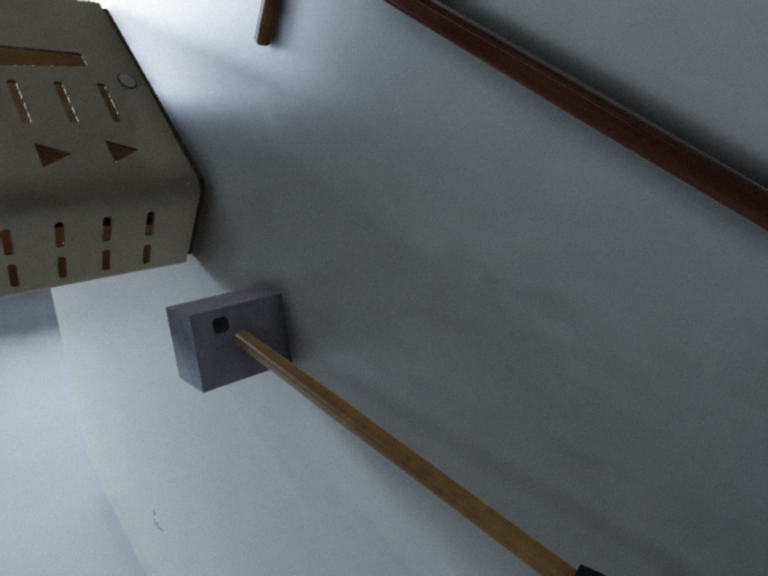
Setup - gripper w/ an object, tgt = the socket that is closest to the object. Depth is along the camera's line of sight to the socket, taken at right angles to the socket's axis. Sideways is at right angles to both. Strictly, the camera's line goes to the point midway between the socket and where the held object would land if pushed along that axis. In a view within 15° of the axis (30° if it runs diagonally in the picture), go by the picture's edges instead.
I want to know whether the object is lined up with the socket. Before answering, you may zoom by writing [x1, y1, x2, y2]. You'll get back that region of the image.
[190, 290, 290, 390]
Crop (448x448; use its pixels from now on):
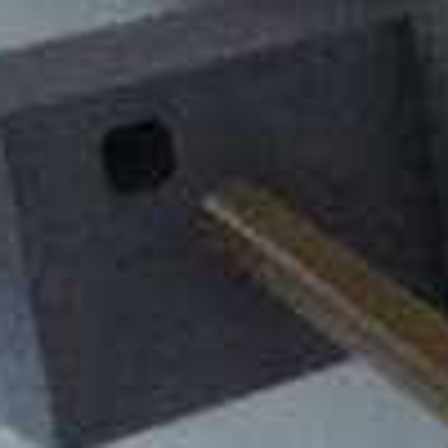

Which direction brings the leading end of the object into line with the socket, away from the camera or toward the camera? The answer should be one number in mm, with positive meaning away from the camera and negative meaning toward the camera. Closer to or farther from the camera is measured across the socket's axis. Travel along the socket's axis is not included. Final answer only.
-6

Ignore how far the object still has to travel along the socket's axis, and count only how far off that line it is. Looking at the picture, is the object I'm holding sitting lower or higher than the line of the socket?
lower

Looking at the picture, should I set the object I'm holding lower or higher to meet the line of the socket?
higher

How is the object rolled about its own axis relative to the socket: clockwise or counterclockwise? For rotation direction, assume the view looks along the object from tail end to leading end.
Counterclockwise

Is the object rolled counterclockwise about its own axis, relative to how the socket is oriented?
Yes

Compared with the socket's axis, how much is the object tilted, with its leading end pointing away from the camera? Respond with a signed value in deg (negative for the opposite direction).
2

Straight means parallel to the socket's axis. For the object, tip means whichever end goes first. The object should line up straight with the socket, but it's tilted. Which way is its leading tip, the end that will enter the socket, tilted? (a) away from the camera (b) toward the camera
a

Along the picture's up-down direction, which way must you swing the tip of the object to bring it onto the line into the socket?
Downward

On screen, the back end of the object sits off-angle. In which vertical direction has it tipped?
Down
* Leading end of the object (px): (229, 211)
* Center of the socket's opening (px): (138, 157)
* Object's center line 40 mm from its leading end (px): (381, 323)
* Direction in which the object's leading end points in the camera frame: [-0.56, -0.18, 0.81]
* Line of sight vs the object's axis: 25°
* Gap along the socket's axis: 12 mm
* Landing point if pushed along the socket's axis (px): (180, 193)
